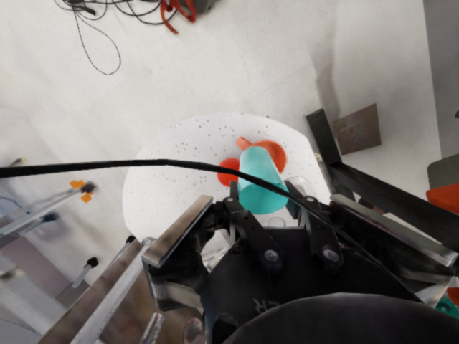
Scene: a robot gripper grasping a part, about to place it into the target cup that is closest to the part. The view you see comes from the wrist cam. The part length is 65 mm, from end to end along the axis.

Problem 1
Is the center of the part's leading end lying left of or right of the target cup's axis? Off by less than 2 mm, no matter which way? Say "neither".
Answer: left
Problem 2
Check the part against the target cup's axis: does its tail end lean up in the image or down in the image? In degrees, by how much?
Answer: down, 22°
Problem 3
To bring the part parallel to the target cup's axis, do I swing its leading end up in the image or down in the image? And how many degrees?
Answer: down, 22°
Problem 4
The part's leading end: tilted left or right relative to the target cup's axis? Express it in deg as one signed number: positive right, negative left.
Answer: -5
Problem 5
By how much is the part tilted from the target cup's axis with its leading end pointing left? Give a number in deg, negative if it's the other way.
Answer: 5
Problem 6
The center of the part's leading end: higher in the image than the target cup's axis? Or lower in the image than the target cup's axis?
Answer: higher
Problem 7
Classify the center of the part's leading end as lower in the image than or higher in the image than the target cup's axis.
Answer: higher
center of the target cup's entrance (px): (265, 161)
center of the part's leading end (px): (254, 158)
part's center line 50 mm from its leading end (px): (260, 187)
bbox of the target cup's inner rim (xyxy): [245, 140, 286, 179]
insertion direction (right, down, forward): [0.11, -0.33, 0.94]
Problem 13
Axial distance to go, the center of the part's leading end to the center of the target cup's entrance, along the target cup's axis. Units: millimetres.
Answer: Hard to tell at this size: about 5 to 28 mm. A closer look would settle it.
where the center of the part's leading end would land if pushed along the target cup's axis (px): (254, 155)
